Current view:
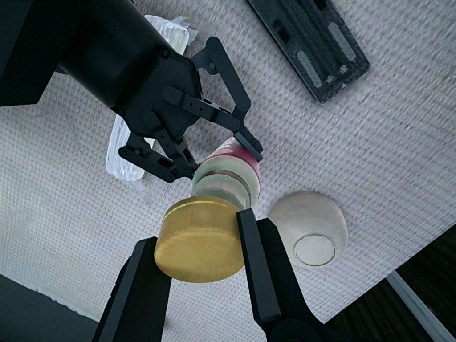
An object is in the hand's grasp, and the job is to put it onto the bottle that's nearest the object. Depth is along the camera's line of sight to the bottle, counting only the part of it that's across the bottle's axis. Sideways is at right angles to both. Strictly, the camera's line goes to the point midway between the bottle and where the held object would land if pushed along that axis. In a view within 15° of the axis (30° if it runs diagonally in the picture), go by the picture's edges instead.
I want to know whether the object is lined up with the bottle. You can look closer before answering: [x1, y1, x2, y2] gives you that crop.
[150, 150, 300, 300]
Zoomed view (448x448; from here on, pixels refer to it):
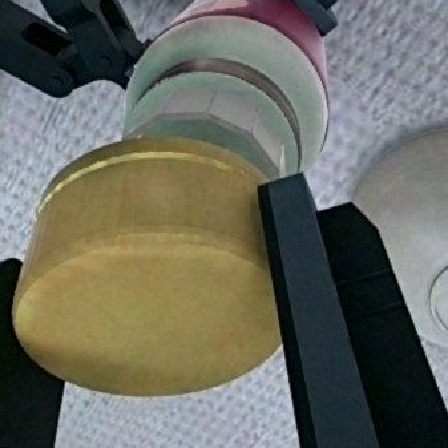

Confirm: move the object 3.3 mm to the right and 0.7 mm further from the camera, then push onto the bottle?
No. Swing the object's rear end 16° to the left and 10° nearer to the camera, pivoting on its leading end. Then make that move, and push it straight on.
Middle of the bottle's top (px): x=194, y=194
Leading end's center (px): x=161, y=226
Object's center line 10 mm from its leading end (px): x=159, y=279
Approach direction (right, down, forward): [0.14, -0.31, 0.94]
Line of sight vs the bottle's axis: 34°
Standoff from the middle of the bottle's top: 13.1 mm
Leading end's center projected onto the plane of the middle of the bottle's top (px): x=180, y=184
